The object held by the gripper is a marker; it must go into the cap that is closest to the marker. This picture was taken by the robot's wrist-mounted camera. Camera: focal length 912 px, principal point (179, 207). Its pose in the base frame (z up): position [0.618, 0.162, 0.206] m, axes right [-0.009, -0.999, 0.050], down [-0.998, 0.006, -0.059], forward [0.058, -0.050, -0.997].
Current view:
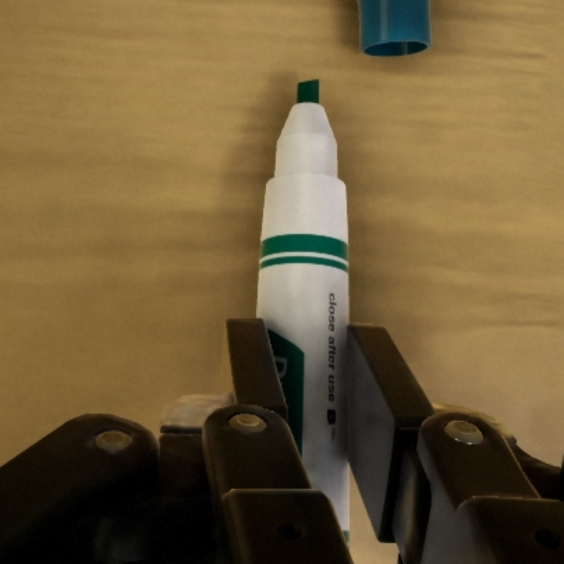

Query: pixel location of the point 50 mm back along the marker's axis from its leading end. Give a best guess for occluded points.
(304, 313)

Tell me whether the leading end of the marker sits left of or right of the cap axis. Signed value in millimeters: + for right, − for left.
-17.7

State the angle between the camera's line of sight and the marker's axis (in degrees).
64°

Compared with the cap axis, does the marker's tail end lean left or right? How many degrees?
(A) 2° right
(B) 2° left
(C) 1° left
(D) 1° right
B

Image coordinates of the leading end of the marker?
(310, 77)

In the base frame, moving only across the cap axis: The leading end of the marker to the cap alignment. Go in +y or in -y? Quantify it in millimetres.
-y, 18.3 mm

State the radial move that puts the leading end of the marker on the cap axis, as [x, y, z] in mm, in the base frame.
[0.2, -18.3, -0.2]

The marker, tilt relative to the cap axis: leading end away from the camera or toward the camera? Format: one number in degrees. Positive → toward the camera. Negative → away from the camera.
-15

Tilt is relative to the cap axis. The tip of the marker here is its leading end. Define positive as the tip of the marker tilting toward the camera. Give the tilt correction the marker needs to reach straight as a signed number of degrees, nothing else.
15

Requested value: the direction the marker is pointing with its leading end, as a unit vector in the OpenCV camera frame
[0.07, -0.95, 0.31]

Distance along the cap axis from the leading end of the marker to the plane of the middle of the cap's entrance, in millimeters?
5.9 mm

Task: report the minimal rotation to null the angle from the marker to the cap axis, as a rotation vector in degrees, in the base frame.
[0, -14, 6]

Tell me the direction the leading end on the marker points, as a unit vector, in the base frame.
[0.96, -0.09, -0.25]

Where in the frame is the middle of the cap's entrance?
(395, 48)

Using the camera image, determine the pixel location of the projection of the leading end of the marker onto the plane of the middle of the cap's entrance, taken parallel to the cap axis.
(309, 49)

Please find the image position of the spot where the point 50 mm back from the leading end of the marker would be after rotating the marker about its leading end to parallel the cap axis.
(317, 318)

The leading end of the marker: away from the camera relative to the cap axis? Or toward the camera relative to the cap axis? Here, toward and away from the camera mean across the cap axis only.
toward
